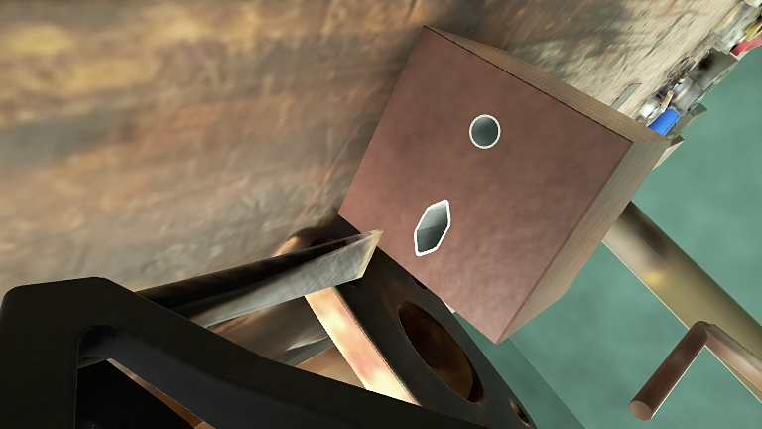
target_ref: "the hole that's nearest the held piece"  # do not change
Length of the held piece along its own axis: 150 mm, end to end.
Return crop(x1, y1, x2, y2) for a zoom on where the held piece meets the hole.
crop(170, 99, 500, 429)
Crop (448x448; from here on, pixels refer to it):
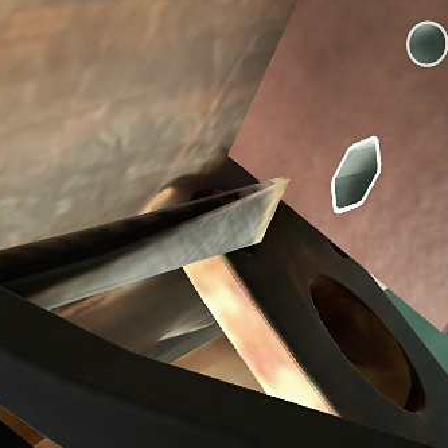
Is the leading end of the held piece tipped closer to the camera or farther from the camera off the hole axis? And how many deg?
1 deg closer
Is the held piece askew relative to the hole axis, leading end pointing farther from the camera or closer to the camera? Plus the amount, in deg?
1 deg closer
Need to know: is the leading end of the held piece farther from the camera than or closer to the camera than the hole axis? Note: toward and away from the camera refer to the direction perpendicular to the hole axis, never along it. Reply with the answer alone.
farther
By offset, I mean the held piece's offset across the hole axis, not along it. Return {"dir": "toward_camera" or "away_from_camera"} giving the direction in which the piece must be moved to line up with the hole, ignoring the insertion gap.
{"dir": "toward_camera"}
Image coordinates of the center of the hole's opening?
[355, 175]
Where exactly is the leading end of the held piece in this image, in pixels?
[273, 209]
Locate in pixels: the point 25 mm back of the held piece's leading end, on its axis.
[186, 234]
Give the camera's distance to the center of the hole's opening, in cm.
17.3 cm
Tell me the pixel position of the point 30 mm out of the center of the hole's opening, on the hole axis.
[278, 196]
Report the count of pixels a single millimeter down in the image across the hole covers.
4.4
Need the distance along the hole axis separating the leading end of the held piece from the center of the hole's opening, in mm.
26.9
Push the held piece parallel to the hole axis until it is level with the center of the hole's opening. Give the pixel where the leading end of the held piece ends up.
[341, 189]
